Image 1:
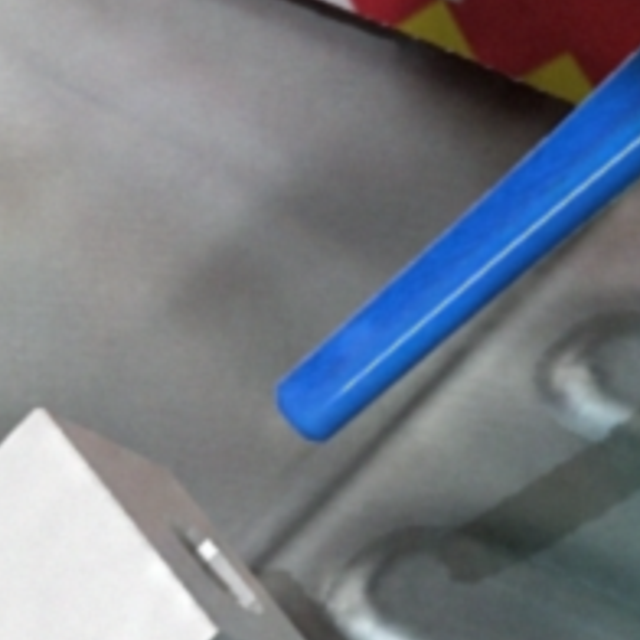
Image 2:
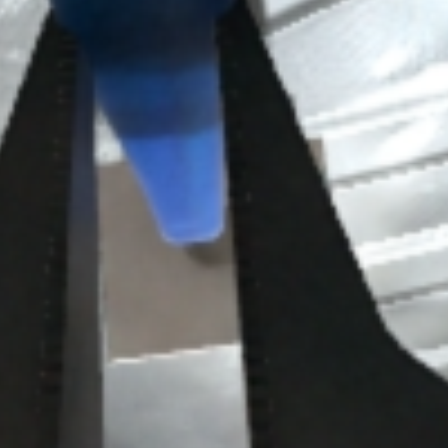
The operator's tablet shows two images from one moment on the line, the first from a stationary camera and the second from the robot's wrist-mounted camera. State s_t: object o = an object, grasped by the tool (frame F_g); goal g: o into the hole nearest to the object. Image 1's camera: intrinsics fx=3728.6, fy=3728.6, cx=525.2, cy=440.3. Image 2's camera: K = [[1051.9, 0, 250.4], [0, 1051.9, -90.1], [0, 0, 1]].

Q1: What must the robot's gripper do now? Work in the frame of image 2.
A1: Tilt the object's tail end 7 deg toward the bottom of the picture, pivoting on its leading end. Move the object 5.2 mm right. Then guide it straight in.
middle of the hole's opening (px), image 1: x=213, y=563
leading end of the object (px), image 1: x=290, y=423
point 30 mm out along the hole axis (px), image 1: x=399, y=376
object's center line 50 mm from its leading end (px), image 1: x=623, y=127
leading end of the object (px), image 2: x=192, y=224
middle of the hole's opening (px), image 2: x=230, y=224
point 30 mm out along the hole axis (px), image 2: x=229, y=204
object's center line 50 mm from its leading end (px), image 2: x=167, y=115
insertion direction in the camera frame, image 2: [-0.01, 0.37, 0.93]
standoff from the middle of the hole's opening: 17.2 mm
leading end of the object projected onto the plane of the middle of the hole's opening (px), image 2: x=196, y=233
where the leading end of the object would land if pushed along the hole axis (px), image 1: x=184, y=530
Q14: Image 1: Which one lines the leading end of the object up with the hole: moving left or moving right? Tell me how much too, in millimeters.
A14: right, 4.9 mm
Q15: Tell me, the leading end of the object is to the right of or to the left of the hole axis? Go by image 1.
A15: left
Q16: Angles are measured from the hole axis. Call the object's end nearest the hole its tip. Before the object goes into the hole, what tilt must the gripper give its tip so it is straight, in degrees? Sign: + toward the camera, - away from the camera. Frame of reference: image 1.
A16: -6°
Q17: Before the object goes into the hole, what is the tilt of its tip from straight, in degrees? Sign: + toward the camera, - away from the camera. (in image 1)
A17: +6°
